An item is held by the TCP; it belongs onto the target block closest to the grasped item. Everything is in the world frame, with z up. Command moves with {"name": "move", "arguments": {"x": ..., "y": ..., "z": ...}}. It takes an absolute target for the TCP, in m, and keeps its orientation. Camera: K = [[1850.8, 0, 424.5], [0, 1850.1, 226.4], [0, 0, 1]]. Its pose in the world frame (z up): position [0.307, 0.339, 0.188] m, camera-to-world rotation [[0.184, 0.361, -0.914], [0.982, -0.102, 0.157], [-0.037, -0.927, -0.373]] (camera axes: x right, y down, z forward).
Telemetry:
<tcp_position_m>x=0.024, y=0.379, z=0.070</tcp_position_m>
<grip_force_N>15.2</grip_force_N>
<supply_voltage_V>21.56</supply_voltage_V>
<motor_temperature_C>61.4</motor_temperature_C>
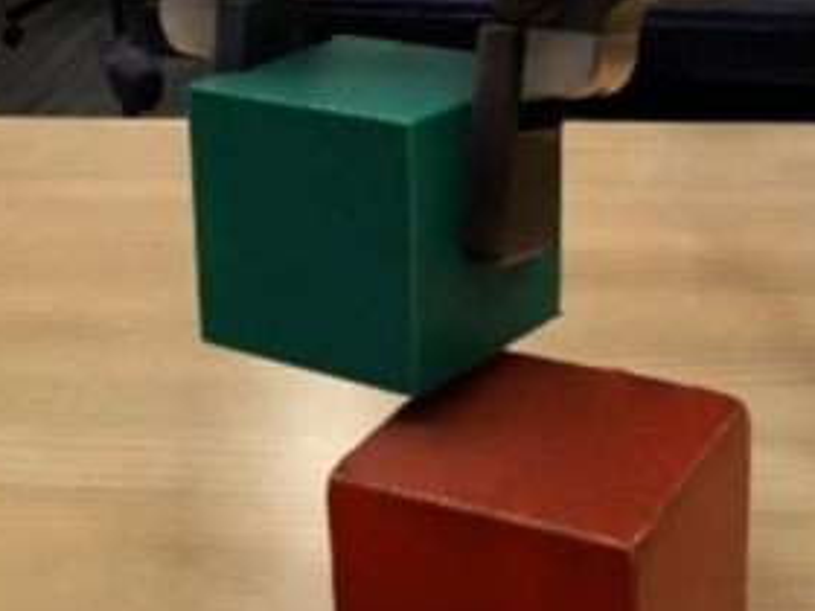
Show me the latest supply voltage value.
21.56 V
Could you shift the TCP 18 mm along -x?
{"name": "move", "arguments": {"x": 0.006, "y": 0.379, "z": 0.070}}
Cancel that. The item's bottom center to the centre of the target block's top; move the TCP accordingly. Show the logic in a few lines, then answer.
Now at x=0.024, y=0.379, z=0.070
Move by x=0.037, y=0.019, z=-0.003
x: 0.024 + 0.037 = 0.061
y: 0.379 + 0.019 = 0.398
z: 0.070 - 0.003 = 0.067
Final answer: {"name": "move", "arguments": {"x": 0.061, "y": 0.398, "z": 0.067}}
